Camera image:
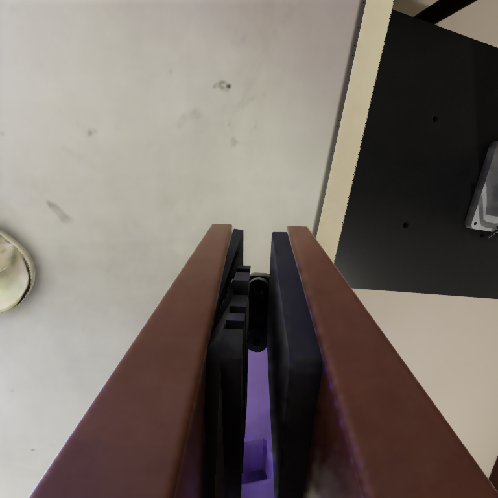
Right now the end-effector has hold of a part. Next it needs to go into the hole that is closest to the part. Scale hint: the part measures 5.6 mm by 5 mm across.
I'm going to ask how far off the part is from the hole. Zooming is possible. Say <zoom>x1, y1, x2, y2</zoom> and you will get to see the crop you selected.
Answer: <zoom>100, 198, 400, 498</zoom>
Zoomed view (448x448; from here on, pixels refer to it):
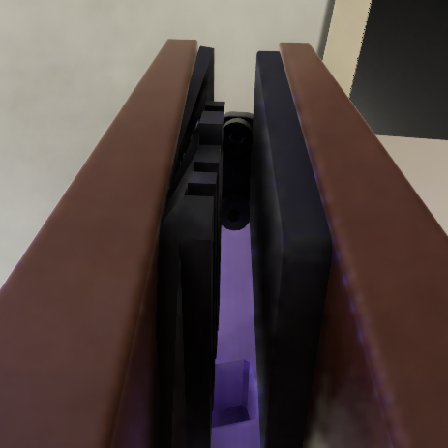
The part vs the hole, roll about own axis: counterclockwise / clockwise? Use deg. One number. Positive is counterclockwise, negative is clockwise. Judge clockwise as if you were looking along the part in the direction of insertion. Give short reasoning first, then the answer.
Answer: Across its leading end, its midline runs from [216, 221] to [252, 224]
Matched to the hole, that would run from [216, 225] to [252, 221]
So it's rolled about 19° clockwise
Final answer: -19
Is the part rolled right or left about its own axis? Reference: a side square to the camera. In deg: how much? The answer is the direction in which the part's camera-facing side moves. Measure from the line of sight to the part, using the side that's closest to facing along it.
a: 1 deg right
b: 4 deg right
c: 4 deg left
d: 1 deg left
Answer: c
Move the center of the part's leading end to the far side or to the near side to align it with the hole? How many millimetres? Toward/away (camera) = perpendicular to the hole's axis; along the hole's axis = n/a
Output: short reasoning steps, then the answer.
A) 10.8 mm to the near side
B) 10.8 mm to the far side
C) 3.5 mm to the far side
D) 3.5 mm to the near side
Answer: Leading end at [234, 223], hole at [224, 391]
Gap along the axis ≈ 28.5 mm
Pushed straight in, it lands at [228, 372]
Its miss has a component of 19.1 px to the far side
Scale that way ≈ 5.45 px/mm
Offset = 19.1 / 5.45 = 3.5 mm
Final answer: D
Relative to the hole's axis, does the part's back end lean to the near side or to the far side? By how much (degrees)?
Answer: 3 deg to the far side
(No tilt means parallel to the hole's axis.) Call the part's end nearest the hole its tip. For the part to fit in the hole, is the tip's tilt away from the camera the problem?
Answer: No
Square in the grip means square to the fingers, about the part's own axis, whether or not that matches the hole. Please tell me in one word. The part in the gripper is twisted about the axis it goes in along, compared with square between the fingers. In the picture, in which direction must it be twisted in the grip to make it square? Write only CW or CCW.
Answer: CCW
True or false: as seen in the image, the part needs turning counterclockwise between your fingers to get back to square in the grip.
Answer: True
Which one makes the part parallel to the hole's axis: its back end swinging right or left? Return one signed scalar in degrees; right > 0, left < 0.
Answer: 0
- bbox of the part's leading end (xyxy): [216, 214, 253, 233]
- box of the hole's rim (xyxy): [186, 360, 262, 428]
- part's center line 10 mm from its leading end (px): [236, 162]
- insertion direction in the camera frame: [-0.03, 0.97, 0.25]
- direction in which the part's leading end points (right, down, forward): [-0.03, 0.98, 0.20]
